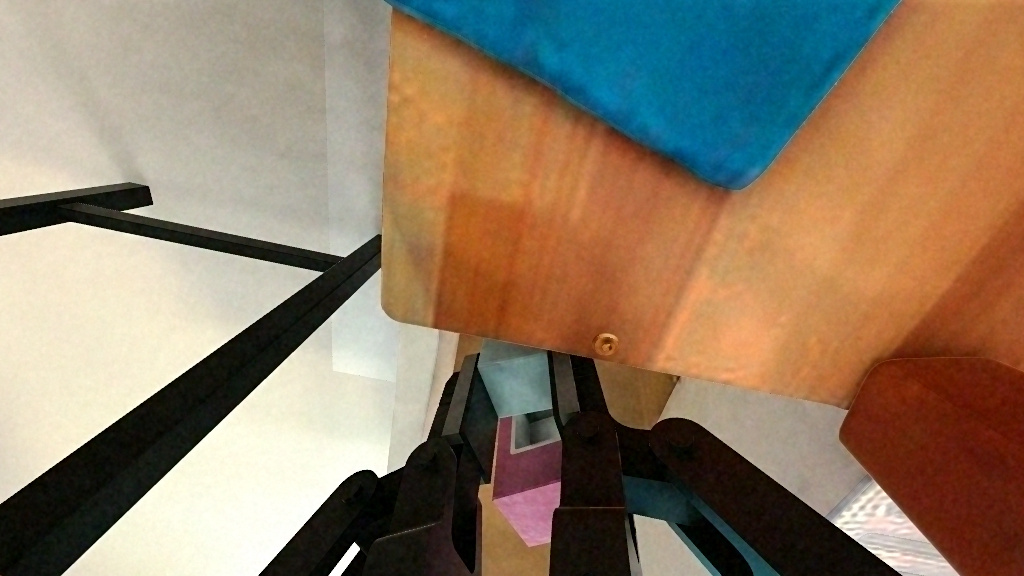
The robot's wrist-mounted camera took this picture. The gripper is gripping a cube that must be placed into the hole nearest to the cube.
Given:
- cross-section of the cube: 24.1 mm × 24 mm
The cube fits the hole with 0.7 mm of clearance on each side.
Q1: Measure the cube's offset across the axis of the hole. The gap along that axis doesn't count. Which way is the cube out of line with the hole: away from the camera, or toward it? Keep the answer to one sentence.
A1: It is out of line toward the camera.

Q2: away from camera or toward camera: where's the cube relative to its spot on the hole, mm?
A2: toward camera, 7 mm

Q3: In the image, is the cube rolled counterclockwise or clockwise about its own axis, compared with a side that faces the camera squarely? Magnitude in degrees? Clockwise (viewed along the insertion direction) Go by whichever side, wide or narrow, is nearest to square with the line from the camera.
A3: Clockwise, 13°

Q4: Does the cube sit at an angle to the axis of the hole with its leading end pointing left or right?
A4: Left

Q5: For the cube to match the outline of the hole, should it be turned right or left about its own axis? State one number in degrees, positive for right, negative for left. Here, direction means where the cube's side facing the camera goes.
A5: 0
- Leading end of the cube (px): (530, 390)
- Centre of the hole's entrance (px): (542, 415)
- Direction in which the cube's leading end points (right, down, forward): [0.29, 0.88, 0.39]
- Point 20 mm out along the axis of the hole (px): (522, 381)
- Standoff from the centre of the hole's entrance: 20 mm
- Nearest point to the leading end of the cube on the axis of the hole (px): (522, 382)
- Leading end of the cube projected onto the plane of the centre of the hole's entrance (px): (551, 424)
